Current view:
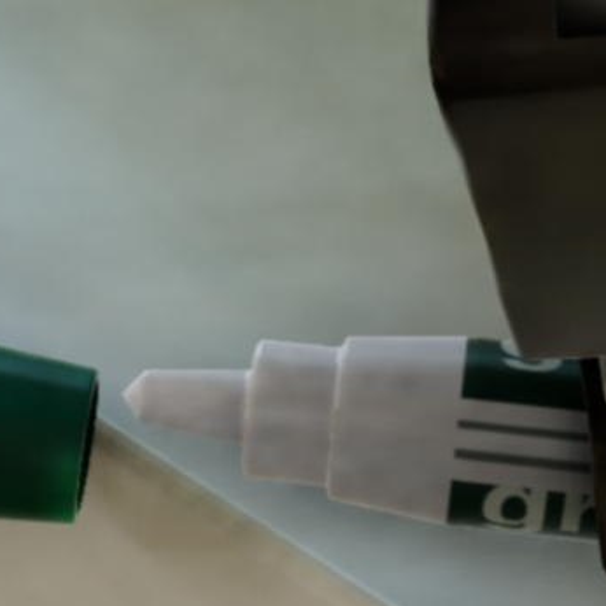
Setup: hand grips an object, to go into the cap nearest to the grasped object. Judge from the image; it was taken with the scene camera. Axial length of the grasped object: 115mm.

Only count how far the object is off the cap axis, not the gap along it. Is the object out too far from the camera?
No
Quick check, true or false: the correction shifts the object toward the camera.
False
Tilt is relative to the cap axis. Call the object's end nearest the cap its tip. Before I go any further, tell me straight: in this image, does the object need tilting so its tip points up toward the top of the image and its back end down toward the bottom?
Yes
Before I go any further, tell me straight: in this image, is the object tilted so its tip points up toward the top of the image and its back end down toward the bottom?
No
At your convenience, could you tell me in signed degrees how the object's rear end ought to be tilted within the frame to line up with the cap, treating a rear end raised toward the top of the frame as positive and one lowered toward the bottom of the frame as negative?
-2°
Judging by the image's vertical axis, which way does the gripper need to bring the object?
Down
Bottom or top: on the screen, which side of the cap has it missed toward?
top
